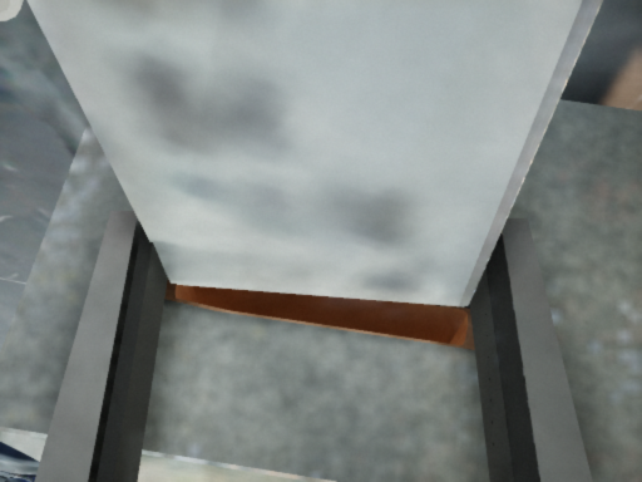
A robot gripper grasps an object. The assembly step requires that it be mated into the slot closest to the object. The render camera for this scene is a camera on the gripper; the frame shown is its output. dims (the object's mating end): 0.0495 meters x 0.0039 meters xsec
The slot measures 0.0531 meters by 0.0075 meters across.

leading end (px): (319, 289)
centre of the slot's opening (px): (320, 305)
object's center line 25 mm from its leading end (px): (314, 210)
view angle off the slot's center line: 21.9°
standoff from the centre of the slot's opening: 11 mm
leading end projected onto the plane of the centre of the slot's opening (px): (317, 314)
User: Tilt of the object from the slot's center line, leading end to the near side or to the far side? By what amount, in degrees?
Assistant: 0.9° to the near side
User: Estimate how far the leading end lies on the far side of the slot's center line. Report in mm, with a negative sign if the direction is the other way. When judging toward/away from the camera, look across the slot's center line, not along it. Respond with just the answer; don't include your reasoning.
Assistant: -2
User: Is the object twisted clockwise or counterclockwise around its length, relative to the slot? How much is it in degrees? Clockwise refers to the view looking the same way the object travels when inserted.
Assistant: 2.9° counterclockwise
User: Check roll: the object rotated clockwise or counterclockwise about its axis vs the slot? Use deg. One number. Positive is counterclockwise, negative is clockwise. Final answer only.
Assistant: 2.9
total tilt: 3.4°
